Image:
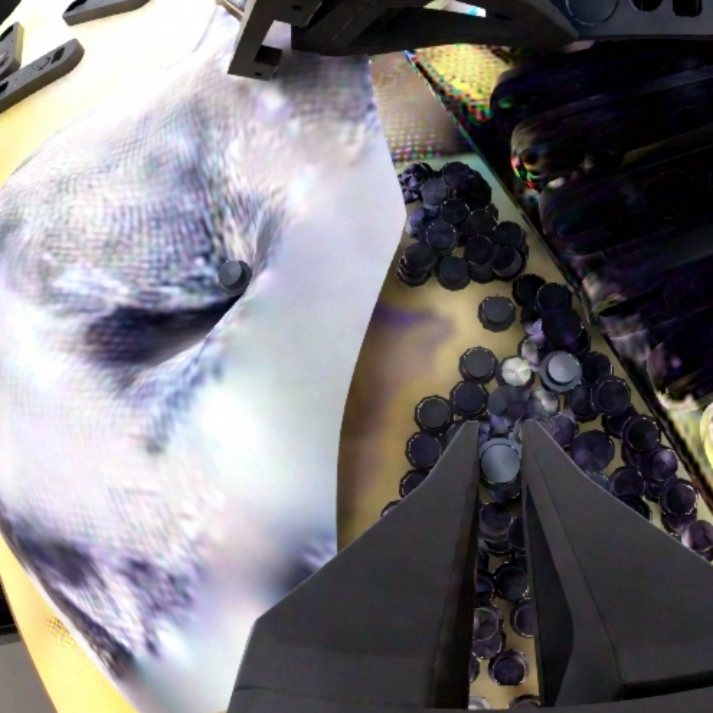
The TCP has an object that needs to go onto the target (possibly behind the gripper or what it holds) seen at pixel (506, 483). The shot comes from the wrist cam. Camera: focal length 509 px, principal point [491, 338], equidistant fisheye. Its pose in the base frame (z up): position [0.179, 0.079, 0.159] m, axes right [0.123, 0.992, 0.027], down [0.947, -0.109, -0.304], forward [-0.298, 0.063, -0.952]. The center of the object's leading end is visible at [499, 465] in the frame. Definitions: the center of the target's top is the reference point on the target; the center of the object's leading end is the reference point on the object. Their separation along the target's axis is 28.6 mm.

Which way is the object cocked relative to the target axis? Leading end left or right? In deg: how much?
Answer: 0°
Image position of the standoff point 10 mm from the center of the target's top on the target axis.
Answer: [508, 482]
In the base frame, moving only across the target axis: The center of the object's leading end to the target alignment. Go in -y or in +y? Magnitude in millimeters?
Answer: +y, 2.8 mm
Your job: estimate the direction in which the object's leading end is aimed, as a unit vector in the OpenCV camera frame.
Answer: [-0.02, 0.32, 0.95]
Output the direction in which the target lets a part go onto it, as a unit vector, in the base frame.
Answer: [0.00, 0.00, -1.00]
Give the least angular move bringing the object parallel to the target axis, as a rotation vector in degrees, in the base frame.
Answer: [0, 1, 0]
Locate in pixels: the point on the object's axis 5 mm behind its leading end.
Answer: [500, 463]
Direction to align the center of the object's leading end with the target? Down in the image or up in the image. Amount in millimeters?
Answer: down, 3.8 mm
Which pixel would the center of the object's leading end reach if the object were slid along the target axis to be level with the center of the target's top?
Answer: [495, 470]
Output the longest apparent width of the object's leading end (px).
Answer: 54 px
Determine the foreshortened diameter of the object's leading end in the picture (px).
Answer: 52 px
